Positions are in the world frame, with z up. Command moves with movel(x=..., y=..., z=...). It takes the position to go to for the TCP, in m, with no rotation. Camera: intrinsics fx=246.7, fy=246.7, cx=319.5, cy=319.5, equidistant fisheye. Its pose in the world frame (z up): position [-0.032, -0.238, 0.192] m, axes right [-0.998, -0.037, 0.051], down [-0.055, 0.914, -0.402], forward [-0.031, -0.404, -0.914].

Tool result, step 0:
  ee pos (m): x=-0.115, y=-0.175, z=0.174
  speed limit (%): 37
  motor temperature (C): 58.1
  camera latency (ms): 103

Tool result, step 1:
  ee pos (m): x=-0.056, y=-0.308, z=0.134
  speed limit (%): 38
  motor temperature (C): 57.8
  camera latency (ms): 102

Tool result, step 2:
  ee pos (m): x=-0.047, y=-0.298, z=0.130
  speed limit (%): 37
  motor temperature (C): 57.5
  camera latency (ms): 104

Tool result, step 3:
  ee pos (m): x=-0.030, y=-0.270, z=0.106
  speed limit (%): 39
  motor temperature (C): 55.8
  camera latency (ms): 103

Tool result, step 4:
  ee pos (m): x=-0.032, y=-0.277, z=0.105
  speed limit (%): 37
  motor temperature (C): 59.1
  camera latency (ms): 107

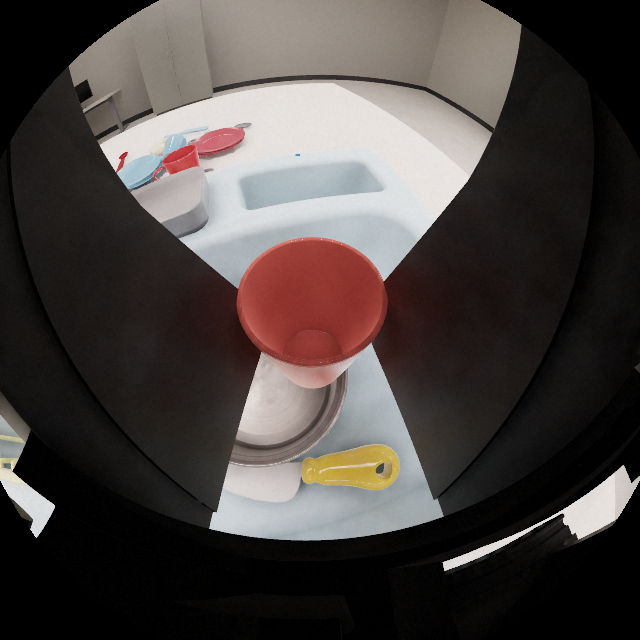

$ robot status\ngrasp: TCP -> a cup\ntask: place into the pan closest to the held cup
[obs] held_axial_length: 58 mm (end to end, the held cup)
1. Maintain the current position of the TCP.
movel(x=-0.032, y=-0.277, z=0.105)
